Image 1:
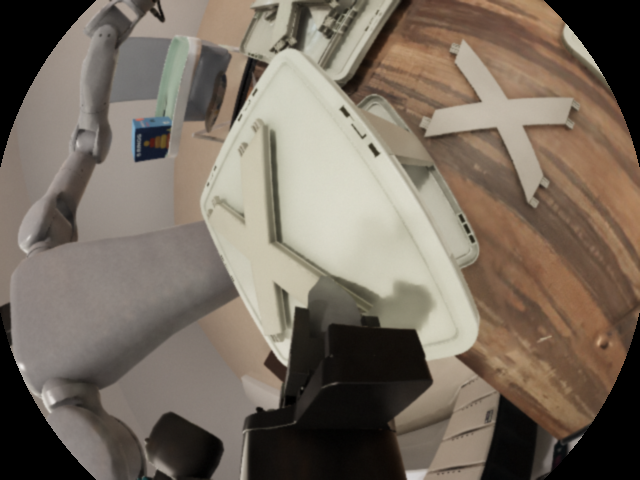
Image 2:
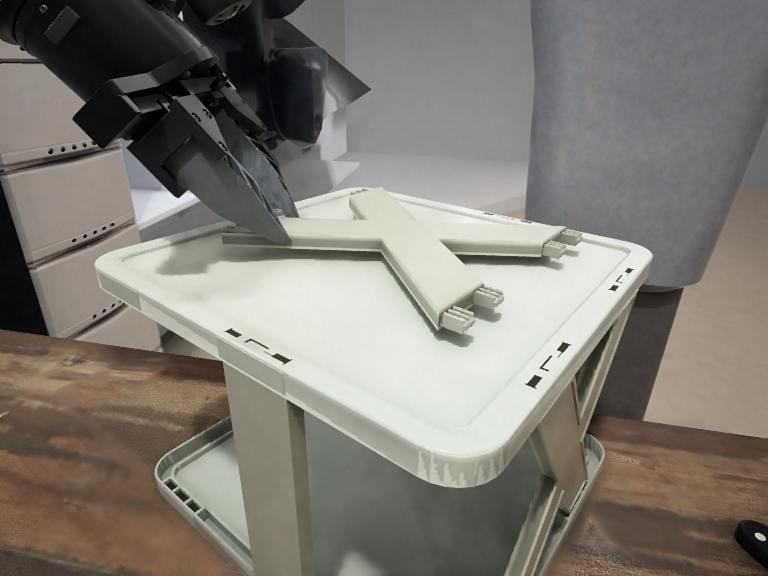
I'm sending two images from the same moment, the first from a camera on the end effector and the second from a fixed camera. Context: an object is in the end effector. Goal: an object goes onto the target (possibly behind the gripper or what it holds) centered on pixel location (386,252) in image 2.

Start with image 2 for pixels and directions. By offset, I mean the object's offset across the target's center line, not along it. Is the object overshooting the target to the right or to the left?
right
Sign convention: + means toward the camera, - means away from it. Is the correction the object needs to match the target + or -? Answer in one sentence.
The correction is +.
